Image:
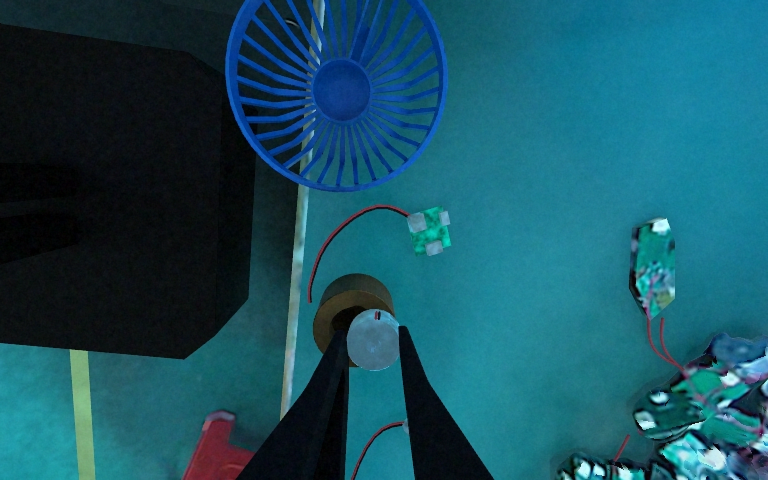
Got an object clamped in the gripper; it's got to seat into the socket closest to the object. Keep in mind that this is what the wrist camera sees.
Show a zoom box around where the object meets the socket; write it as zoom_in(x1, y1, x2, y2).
zoom_in(310, 260, 470, 420)
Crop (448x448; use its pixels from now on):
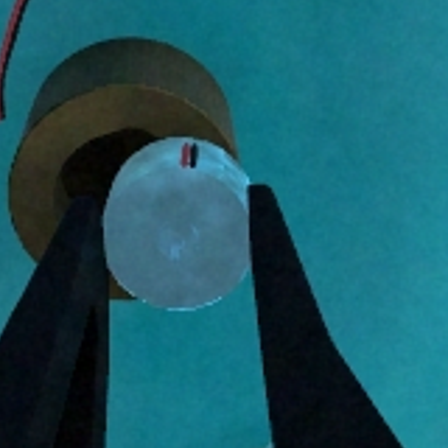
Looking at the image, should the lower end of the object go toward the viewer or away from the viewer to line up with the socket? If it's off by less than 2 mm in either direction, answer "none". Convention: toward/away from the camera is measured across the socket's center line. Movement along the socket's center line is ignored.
none
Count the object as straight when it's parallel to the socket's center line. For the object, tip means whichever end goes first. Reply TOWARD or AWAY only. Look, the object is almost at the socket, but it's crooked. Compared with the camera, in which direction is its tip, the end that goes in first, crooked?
AWAY
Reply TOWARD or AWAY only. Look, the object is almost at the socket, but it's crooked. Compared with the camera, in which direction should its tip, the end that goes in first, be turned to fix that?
TOWARD
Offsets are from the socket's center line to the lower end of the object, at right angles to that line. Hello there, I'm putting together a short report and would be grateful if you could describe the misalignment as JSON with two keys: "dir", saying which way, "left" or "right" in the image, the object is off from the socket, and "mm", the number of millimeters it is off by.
{"dir": "right", "mm": 9}
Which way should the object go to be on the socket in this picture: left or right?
left
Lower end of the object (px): [181, 207]
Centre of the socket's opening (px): [126, 196]
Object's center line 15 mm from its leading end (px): [177, 247]
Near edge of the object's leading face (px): [183, 137]
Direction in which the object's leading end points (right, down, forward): [0.02, -0.12, 0.99]
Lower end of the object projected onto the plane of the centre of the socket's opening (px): [181, 190]
